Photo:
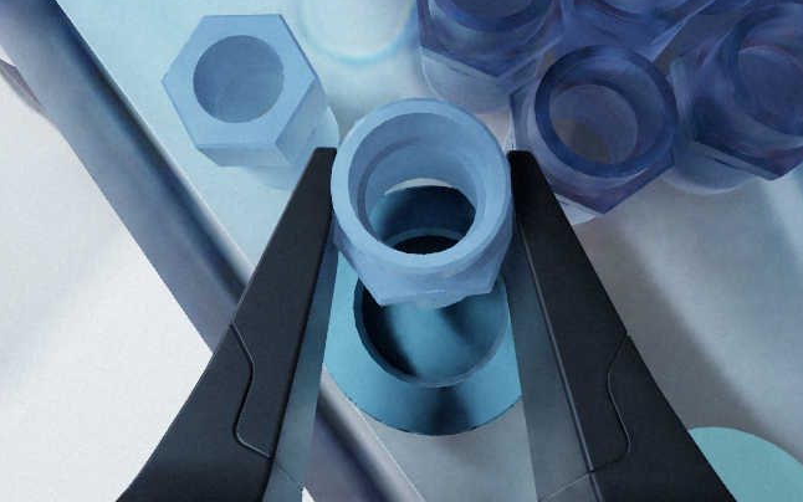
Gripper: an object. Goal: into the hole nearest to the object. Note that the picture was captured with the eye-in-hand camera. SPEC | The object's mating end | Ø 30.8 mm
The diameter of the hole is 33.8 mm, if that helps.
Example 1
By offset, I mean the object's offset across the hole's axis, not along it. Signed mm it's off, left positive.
1 mm
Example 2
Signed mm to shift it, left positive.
-1 mm
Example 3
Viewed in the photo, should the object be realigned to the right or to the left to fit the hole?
Right
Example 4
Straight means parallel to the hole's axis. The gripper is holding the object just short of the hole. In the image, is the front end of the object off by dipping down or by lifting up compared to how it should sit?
down
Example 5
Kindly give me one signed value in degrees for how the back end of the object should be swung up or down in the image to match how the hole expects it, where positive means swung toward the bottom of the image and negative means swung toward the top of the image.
+2°
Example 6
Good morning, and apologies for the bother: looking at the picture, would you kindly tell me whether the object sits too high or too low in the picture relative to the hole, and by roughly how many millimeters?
Too high, by 15 mm
